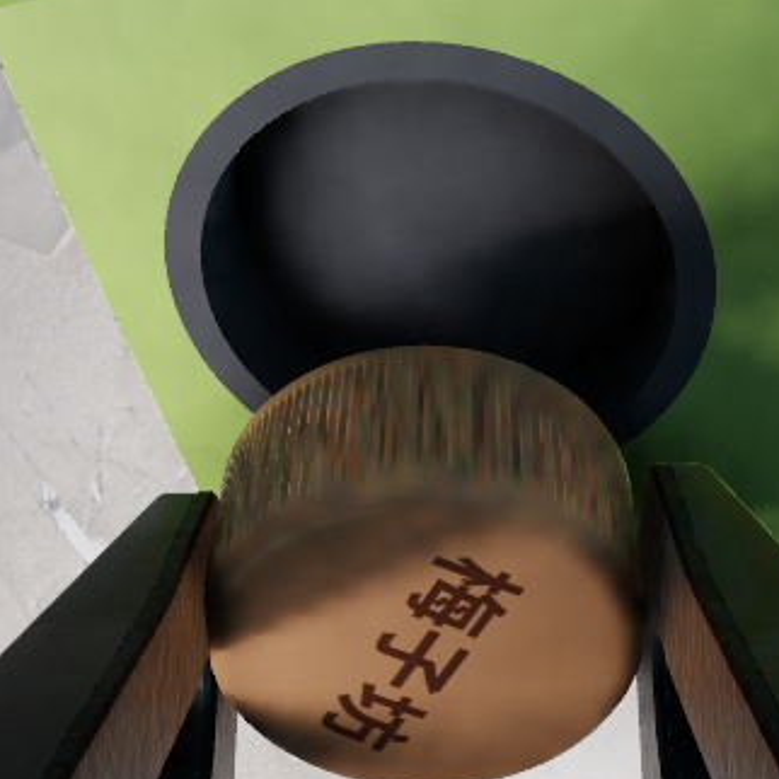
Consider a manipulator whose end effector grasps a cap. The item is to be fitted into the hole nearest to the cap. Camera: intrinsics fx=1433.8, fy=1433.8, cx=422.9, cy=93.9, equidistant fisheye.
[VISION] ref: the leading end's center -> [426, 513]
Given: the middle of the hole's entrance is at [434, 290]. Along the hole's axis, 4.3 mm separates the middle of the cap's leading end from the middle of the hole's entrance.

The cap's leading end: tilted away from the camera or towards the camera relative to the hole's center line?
Away

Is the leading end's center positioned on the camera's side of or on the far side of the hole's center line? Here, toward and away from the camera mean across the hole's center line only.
Far side

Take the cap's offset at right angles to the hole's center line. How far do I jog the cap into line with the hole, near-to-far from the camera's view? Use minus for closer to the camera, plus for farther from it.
-17 mm

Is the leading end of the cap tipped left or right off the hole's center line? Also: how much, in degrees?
Left, 6 degrees
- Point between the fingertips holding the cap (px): [427, 548]
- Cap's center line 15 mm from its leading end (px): [422, 657]
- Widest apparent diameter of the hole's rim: 480 px
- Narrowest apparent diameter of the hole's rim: 378 px
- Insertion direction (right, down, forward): [0.14, -0.49, 0.86]
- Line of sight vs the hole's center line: 38 degrees
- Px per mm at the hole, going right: 14.7
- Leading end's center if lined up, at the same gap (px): [425, 330]
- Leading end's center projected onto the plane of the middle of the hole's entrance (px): [434, 472]
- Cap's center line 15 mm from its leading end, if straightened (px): [394, 672]
